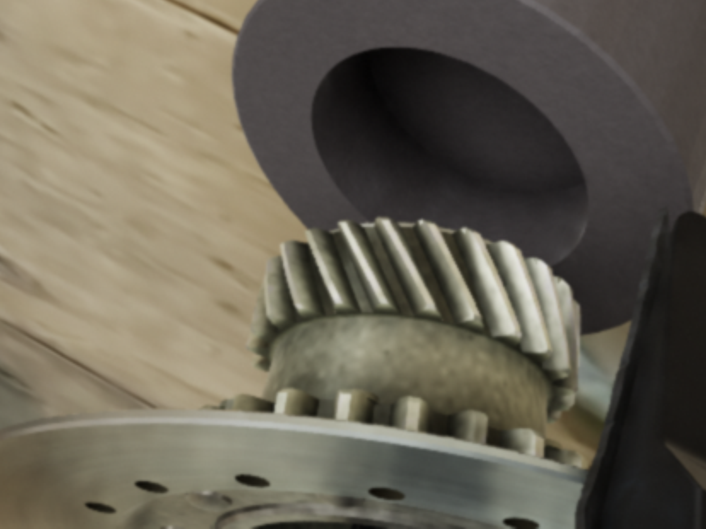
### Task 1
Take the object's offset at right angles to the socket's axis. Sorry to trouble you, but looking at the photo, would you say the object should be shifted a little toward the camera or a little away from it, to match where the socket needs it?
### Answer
toward
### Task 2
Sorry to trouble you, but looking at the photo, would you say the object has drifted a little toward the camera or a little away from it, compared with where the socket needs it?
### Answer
away
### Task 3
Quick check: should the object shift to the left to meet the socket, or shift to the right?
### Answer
It should shift to the left.
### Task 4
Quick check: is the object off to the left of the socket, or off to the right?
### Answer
It's off to the right.
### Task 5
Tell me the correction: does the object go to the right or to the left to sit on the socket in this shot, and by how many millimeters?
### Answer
To the left, 6.6 millimeters
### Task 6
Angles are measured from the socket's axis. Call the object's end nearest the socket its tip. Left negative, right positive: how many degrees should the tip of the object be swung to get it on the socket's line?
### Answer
19.1°
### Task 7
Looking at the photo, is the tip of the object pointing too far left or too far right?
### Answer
It's pointing too far left.
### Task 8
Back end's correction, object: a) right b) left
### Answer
b
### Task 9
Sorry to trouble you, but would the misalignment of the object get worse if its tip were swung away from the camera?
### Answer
No
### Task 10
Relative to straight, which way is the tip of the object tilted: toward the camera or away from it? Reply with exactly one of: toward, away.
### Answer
toward
